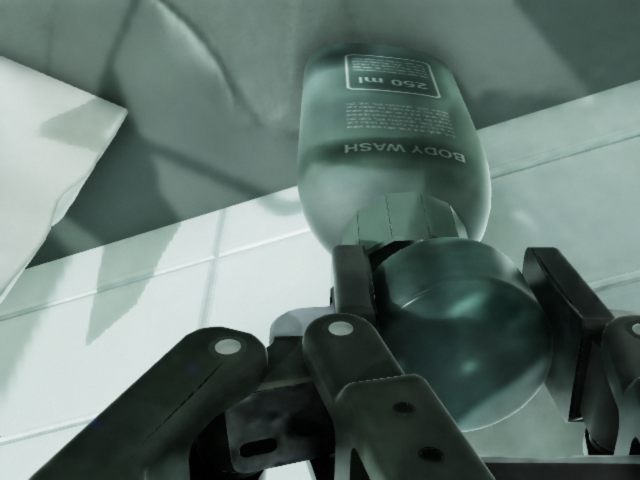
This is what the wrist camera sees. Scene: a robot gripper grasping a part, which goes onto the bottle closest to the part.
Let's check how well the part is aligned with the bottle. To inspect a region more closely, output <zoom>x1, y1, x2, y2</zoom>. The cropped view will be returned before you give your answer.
<zoom>260, 110, 630, 480</zoom>
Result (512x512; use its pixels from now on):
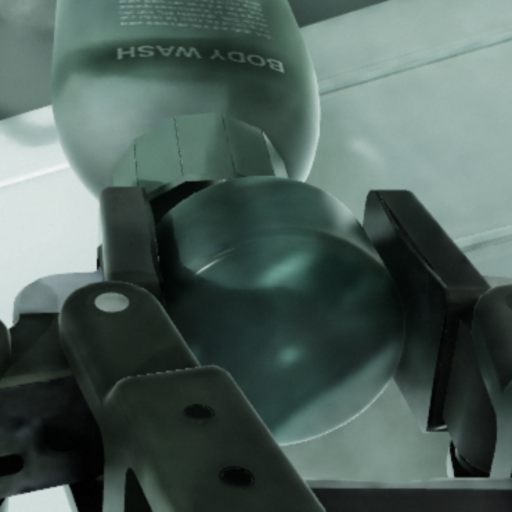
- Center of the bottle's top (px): (208, 249)
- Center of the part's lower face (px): (252, 272)
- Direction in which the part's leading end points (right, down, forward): [-0.02, -0.38, 0.92]
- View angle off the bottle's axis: 38°
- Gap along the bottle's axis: 11 mm
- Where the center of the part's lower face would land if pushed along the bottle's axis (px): (243, 231)
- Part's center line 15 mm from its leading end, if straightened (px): (267, 335)
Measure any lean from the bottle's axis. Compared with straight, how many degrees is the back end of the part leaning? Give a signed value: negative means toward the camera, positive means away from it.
-11°
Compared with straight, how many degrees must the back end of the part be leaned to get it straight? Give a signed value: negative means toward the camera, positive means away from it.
+11°
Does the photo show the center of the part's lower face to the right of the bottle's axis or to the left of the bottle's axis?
Right
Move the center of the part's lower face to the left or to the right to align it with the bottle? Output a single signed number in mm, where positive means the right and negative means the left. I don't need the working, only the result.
-6
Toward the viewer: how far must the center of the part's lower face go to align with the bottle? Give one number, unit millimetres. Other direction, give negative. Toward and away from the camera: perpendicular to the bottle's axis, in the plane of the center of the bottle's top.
-2
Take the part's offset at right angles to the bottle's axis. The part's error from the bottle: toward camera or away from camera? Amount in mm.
Toward camera, 2 mm.
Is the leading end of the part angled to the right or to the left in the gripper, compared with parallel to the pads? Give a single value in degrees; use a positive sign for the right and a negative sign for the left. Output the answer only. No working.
0
